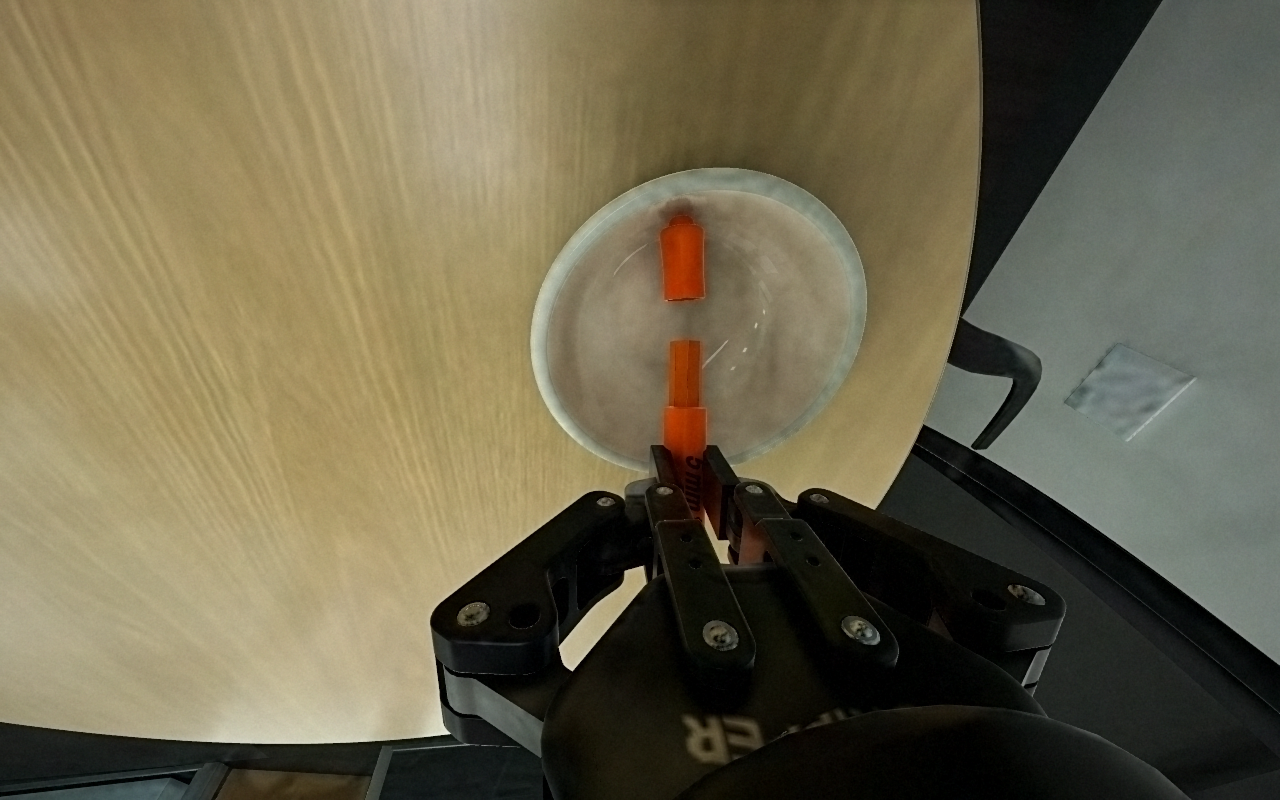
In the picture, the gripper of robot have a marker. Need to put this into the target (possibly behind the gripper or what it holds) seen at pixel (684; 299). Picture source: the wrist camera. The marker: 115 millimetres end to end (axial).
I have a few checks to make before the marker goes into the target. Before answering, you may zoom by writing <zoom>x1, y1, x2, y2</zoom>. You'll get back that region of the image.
<zoom>580, 260, 800, 480</zoom>
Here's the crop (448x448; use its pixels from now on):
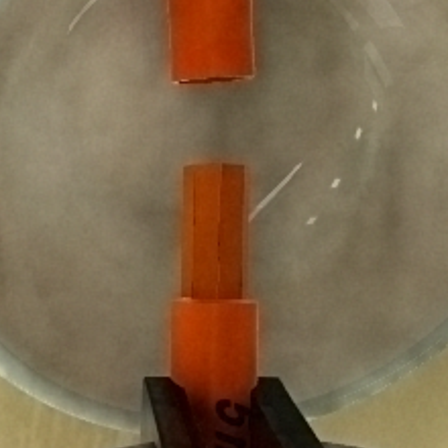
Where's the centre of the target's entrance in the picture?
(212, 80)
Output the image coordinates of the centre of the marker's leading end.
(216, 166)
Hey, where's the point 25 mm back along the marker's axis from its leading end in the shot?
(214, 290)
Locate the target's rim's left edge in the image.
(177, 82)
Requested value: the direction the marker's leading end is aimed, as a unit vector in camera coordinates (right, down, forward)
[0.01, -1.00, -0.05]
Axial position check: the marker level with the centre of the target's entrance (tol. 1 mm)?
no
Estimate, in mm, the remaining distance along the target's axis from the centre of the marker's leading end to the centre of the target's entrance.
18 mm
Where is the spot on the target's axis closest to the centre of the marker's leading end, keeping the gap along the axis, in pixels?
(216, 165)
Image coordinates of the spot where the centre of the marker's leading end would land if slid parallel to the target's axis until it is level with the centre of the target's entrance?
(212, 76)
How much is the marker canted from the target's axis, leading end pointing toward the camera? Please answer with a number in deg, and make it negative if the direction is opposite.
-8
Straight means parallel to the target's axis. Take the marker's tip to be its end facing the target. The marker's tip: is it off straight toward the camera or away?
Away, by 8°.
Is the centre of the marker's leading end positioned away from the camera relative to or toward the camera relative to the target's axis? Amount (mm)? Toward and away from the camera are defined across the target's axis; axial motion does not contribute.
Unclear from this view: probably between 16 mm toward and 10 mm away. I'd look again from closer, or from another side.
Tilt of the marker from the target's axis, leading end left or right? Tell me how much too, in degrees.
right, 4 degrees
